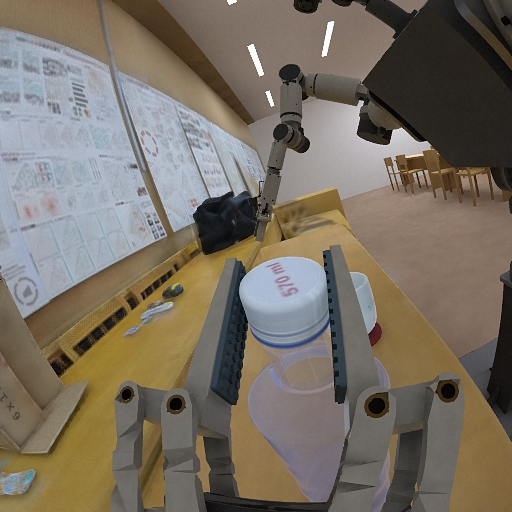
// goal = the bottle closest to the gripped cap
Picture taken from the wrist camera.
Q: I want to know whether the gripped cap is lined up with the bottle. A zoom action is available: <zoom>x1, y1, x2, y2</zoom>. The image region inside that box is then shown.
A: <zoom>210, 260, 330, 380</zoom>
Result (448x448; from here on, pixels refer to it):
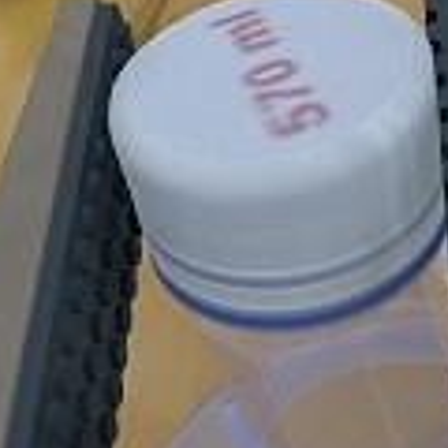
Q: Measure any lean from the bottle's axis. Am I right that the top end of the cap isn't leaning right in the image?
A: No
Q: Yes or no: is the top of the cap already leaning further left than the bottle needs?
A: no
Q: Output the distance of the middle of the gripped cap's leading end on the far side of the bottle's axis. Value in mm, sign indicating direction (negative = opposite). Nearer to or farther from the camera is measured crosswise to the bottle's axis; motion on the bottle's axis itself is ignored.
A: +4
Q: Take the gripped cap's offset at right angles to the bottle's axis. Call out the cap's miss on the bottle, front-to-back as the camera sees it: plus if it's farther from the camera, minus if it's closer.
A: +4 mm
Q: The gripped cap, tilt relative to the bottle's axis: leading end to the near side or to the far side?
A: far side
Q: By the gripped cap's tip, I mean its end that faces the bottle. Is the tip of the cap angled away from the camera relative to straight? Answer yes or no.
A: yes
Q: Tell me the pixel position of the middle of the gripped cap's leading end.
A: (298, 218)
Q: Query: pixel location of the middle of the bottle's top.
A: (315, 277)
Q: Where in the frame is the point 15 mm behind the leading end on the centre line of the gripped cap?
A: (277, 113)
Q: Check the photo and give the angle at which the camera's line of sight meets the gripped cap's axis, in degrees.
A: 47
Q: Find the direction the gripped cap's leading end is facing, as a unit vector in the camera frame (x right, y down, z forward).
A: [0.23, 0.85, 0.47]
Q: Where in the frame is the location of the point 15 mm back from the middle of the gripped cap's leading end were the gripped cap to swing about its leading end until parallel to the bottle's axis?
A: (255, 101)
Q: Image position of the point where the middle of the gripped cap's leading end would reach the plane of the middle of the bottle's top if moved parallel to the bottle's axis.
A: (314, 260)
